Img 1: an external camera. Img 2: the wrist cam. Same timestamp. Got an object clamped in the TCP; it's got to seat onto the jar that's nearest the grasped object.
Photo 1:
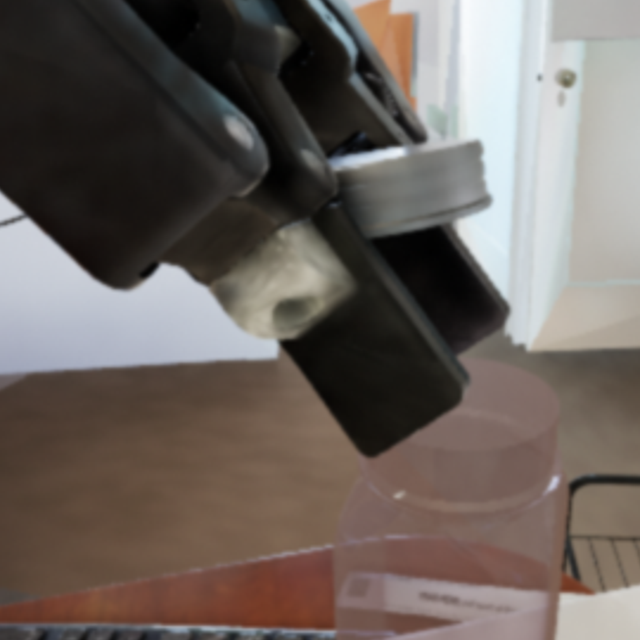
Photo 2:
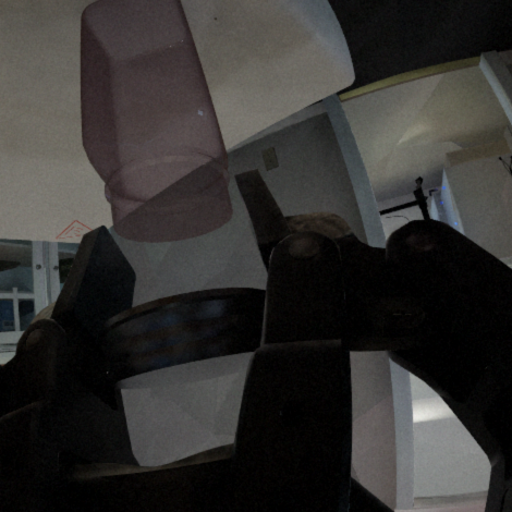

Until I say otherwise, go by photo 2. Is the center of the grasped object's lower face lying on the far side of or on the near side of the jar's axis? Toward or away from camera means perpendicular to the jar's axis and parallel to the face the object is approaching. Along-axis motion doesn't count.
near side
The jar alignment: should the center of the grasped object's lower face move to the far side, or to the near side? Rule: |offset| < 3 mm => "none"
far side
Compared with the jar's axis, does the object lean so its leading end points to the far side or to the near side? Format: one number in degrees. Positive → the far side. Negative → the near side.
+10
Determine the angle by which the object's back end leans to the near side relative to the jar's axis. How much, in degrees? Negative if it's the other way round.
+10
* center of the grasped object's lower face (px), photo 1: (375, 220)
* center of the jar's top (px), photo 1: (460, 398)
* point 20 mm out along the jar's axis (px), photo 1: (461, 301)
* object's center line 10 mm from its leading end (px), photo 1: (367, 166)
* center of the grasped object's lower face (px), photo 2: (190, 323)
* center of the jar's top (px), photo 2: (174, 222)
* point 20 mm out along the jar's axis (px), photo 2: (182, 285)
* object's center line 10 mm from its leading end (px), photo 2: (198, 365)
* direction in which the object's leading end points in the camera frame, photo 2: [-0.19, -0.94, 0.27]
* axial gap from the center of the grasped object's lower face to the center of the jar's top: 32.8 mm
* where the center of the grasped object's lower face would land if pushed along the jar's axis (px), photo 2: (172, 196)
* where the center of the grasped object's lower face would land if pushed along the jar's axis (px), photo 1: (380, 374)
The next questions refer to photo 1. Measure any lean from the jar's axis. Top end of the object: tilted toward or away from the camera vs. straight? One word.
away
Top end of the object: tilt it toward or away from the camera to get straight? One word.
toward
